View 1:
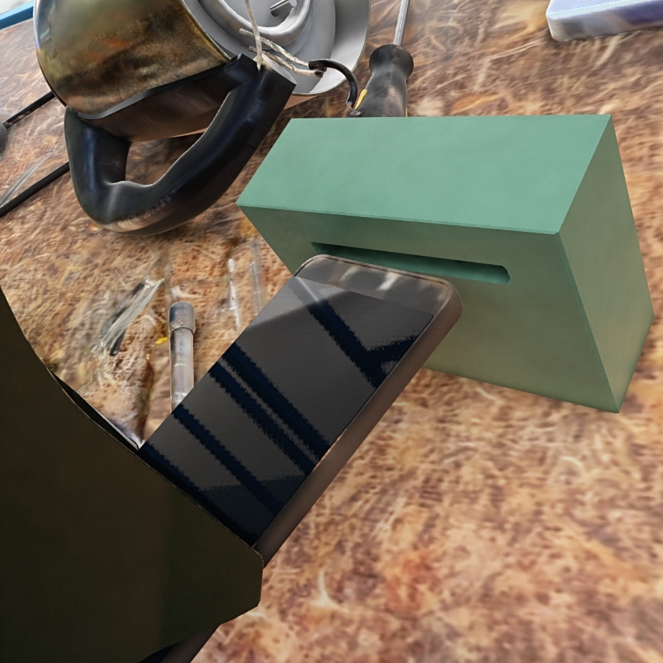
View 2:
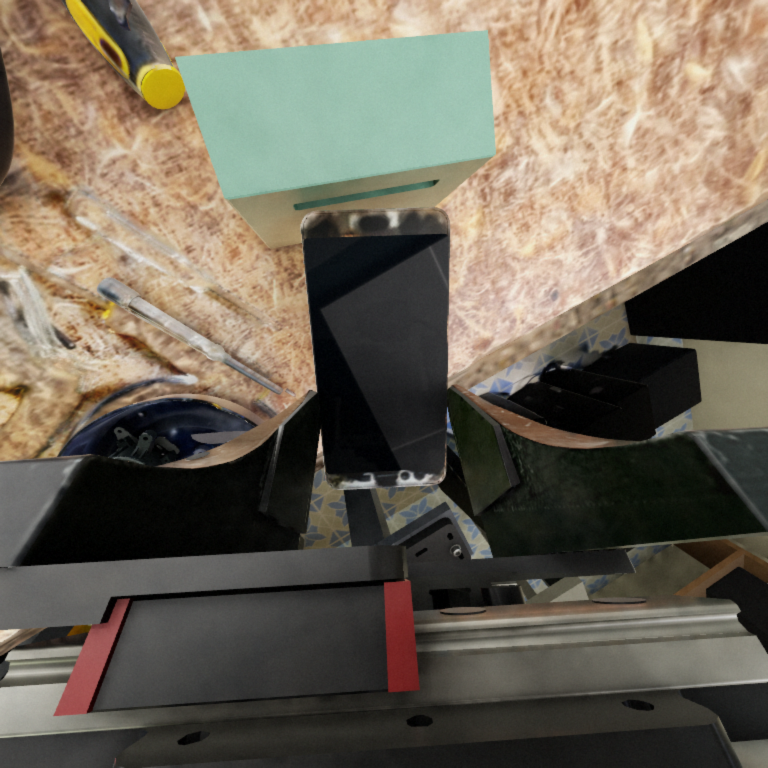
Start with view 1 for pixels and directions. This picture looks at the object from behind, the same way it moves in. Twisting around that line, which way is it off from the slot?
Counterclockwise.

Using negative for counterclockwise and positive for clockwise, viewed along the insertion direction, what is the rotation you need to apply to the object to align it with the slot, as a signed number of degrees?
+11°

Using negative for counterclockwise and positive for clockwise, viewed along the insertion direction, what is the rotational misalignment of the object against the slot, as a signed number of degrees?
-11°

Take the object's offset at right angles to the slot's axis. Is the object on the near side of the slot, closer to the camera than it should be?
Yes

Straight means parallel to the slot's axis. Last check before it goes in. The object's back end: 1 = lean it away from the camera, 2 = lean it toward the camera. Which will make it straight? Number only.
2

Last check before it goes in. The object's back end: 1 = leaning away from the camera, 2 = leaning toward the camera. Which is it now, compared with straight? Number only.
1

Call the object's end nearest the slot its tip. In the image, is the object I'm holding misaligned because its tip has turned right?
Yes

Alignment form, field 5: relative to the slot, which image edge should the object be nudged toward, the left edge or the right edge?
Right edge

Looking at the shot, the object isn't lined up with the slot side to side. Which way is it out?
Left

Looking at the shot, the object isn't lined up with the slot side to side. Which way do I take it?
Right
